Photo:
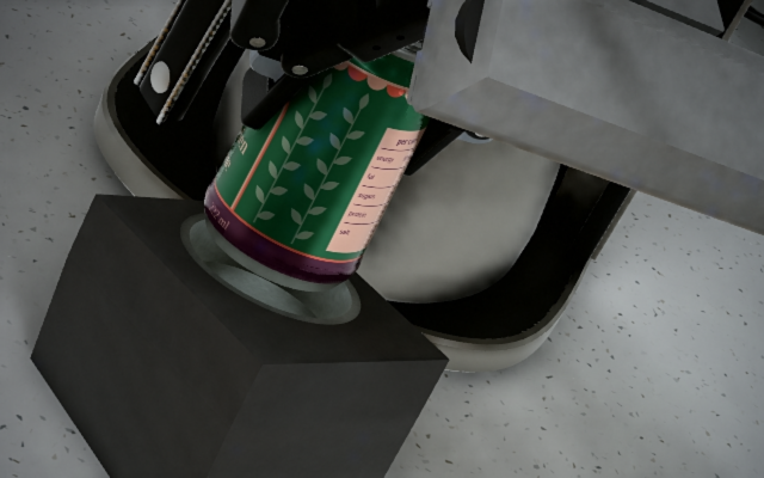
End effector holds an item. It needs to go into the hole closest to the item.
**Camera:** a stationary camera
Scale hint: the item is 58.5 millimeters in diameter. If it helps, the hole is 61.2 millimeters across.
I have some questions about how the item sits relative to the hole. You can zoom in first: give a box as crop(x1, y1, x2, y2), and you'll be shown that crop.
crop(130, 0, 590, 460)
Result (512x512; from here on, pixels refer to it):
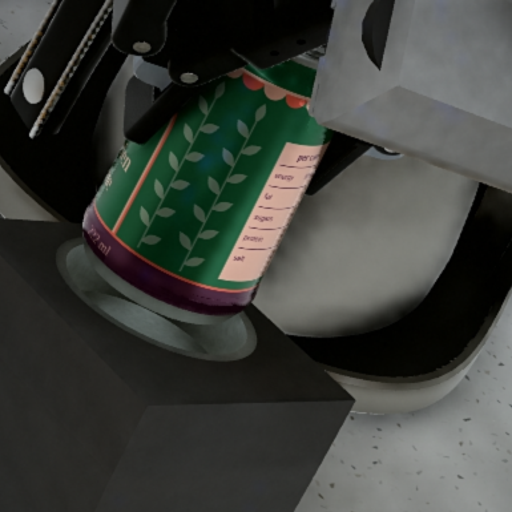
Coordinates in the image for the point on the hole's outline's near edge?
(139, 332)
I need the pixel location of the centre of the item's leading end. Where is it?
(159, 276)
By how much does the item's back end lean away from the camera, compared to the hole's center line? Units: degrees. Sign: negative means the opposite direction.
-2.2
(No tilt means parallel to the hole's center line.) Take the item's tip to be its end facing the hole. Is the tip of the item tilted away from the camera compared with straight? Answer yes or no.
yes
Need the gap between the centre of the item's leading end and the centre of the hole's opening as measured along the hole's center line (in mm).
5.0 mm
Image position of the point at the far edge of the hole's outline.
(173, 264)
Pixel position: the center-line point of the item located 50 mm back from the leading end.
(228, 141)
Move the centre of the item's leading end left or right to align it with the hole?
right
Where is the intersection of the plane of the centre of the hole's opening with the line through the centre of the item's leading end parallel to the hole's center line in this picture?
(152, 289)
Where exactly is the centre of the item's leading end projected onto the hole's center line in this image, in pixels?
(164, 284)
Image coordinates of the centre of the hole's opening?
(157, 297)
